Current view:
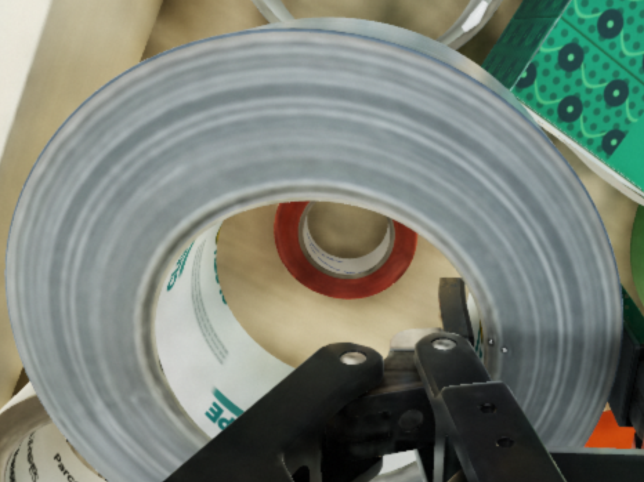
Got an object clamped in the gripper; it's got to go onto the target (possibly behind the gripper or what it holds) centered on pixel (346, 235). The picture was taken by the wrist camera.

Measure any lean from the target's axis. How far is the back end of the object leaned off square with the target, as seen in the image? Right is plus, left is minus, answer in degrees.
-4.4°
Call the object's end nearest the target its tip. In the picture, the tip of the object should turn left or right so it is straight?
left
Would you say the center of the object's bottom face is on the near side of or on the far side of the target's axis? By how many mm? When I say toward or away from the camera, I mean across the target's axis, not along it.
4 mm to the near side
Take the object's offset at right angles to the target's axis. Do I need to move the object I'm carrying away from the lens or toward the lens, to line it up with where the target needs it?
I need to move it away from the lens.
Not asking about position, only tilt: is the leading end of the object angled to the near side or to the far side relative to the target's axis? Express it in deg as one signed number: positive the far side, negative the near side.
-3.0
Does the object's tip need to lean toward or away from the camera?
It needs to lean away from the camera.
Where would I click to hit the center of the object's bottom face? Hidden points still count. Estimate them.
[344, 274]
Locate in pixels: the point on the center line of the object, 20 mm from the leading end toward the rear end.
[336, 304]
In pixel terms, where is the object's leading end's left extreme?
[106, 240]
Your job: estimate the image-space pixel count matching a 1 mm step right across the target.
2.7
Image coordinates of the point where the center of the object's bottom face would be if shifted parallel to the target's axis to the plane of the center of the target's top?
[349, 225]
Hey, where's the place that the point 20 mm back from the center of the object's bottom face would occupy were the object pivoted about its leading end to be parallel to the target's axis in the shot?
[342, 302]
